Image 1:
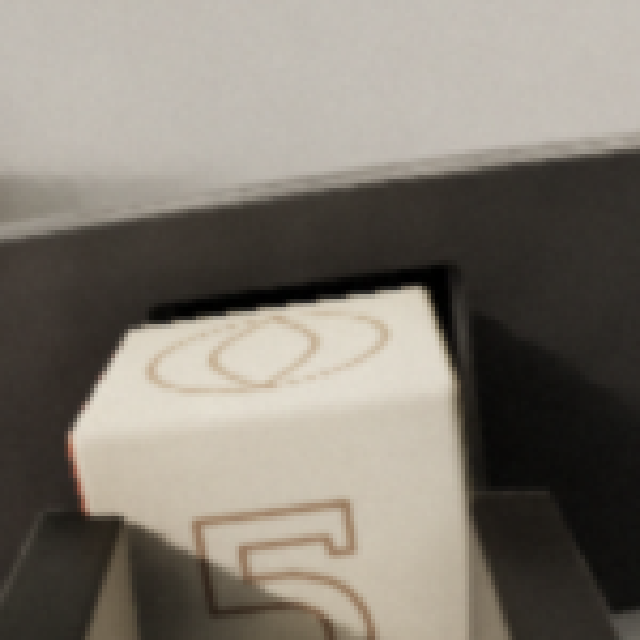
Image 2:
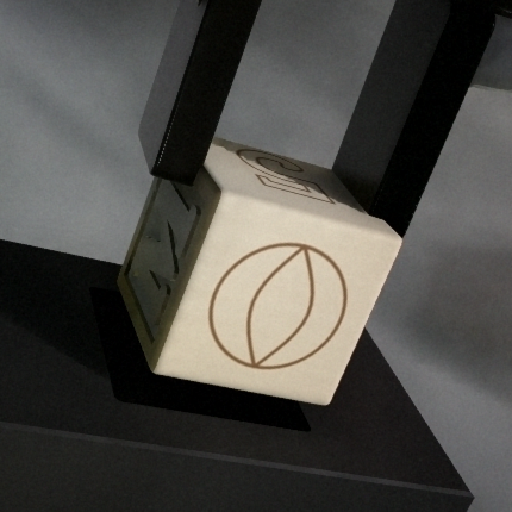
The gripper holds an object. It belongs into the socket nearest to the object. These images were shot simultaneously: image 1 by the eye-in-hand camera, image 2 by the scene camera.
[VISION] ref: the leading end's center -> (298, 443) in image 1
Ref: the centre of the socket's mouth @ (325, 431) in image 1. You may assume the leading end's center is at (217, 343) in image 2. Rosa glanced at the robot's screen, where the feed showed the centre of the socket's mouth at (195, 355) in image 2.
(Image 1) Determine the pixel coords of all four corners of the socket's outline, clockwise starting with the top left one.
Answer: (146, 306), (460, 260), (494, 548), (199, 587)
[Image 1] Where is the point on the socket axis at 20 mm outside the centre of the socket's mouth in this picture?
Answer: (324, 495)
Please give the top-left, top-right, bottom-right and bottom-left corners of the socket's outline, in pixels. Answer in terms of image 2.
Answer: (88, 285), (258, 320), (313, 432), (114, 400)
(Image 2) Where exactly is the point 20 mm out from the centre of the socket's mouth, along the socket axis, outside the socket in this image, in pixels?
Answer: (238, 253)
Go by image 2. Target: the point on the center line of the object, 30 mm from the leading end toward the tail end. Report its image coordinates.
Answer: (283, 178)
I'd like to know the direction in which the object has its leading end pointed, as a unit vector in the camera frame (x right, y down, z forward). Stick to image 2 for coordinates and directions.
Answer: [-0.34, 0.89, 0.32]
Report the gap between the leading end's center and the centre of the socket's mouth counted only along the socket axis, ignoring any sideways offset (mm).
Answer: 3 mm
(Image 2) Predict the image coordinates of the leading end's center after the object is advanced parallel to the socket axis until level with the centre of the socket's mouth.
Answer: (210, 358)
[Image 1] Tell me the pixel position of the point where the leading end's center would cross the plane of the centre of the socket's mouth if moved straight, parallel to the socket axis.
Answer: (299, 434)
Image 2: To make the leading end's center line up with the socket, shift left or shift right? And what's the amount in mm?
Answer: left, 3 mm
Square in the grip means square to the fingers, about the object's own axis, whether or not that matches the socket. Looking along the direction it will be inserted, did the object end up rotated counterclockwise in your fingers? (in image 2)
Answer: Yes
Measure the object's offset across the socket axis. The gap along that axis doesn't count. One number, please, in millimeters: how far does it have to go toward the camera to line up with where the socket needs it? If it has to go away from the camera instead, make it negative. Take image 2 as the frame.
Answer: +1 mm
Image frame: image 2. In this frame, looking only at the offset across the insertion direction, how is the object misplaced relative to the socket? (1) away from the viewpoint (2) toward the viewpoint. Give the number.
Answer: 1
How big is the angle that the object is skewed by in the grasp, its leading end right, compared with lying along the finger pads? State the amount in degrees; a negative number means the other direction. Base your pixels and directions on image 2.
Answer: -1
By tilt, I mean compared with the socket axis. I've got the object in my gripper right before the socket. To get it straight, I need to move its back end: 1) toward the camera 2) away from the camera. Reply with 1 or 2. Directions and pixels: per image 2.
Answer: 1
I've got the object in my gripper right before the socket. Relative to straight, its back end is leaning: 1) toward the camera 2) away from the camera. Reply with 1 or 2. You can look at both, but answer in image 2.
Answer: 2
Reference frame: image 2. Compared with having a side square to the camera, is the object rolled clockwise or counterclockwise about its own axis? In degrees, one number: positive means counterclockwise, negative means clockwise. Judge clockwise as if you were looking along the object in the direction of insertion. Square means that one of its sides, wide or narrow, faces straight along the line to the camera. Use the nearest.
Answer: 26
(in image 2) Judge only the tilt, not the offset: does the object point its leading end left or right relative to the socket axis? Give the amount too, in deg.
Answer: right, 1°
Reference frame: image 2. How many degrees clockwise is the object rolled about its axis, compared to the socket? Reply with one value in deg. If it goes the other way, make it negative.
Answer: 0
